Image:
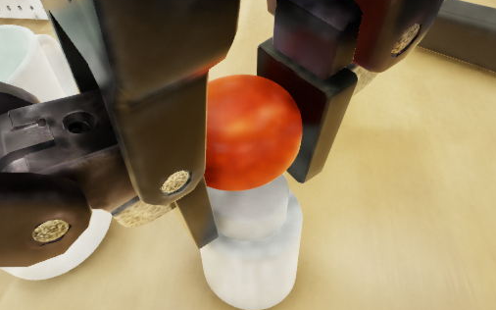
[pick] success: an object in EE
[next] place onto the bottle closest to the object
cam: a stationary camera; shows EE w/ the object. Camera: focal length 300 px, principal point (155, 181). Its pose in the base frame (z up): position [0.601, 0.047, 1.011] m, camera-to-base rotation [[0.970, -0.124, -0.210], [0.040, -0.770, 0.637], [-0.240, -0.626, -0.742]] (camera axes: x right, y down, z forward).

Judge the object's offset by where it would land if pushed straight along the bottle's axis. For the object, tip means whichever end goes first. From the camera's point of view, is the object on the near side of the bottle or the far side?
The far side.
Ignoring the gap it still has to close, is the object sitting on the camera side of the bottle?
No
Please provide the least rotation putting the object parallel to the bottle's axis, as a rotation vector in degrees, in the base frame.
[-10, 1, 0]
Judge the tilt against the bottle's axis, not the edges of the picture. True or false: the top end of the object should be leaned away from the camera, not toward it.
True
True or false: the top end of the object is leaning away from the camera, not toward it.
False
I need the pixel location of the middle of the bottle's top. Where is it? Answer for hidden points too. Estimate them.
(245, 187)
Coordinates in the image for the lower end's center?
(234, 139)
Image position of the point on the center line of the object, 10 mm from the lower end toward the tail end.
(232, 111)
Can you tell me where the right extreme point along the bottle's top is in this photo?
(289, 185)
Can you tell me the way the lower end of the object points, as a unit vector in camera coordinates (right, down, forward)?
[0.26, 0.49, 0.83]
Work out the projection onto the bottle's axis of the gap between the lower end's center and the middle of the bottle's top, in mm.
14 mm
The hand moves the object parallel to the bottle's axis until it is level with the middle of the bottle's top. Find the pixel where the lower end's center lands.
(236, 174)
